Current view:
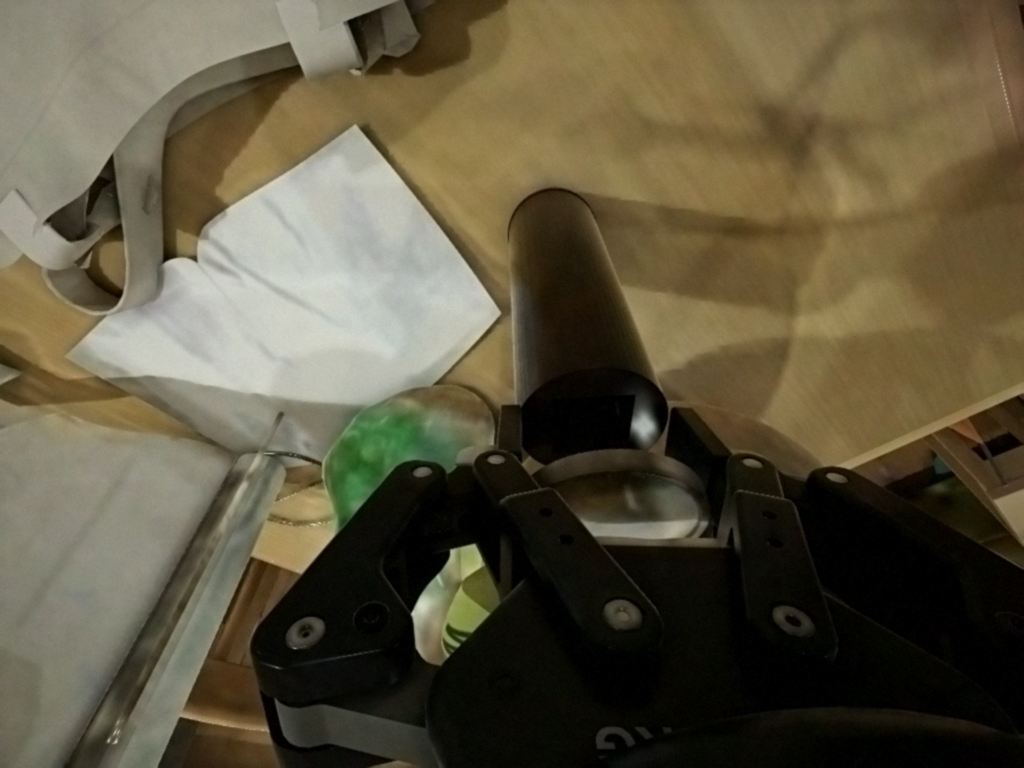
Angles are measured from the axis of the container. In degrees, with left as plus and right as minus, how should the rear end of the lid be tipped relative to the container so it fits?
-3°
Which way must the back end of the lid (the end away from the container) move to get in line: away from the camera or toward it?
Toward it
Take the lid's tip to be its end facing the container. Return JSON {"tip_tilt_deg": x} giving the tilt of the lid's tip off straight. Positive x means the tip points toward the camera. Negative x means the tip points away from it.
{"tip_tilt_deg": 3}
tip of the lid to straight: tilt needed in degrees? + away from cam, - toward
+3°
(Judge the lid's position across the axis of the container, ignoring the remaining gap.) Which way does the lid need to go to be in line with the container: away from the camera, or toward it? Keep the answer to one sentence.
It needs to go away from the camera.
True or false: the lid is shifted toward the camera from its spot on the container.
True
